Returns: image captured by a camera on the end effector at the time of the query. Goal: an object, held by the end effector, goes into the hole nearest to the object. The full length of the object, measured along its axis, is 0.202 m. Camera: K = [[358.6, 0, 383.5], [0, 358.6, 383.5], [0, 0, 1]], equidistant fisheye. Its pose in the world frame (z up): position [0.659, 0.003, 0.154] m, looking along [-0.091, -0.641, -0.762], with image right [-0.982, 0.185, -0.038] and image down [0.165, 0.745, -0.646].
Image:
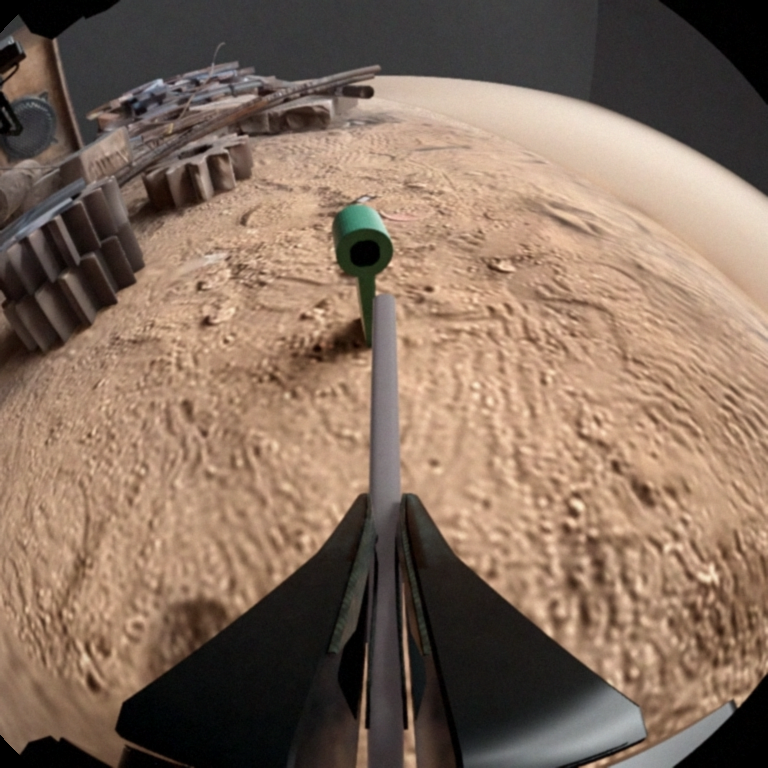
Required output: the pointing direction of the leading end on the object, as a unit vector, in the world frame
[-0.19, -0.98, 0.09]
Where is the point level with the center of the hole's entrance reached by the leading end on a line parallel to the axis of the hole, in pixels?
[370, 258]
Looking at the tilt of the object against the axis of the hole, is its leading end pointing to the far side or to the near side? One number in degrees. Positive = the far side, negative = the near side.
-3
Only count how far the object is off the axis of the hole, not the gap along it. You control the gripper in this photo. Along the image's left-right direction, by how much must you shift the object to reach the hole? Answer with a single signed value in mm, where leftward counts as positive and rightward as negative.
+1.7 mm
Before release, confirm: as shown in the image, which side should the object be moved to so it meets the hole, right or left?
Left
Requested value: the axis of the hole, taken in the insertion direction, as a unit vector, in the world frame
[0.00, -1.00, 0.00]
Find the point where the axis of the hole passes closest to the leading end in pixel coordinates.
[378, 296]
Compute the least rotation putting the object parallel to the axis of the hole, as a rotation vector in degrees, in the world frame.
[5, 0, 11]
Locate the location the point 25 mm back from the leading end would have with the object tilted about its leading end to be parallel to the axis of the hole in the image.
[396, 341]
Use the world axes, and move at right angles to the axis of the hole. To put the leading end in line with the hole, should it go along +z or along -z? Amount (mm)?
3.3 mm +z
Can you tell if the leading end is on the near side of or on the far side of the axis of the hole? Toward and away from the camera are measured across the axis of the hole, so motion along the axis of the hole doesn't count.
Far side
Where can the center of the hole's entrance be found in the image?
[365, 253]
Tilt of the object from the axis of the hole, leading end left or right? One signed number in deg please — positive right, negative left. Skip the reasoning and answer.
+11
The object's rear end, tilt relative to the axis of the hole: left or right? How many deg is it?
11° left
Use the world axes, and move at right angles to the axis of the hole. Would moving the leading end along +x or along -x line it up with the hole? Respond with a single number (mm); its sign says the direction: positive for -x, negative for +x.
-2.4
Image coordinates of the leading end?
[384, 302]
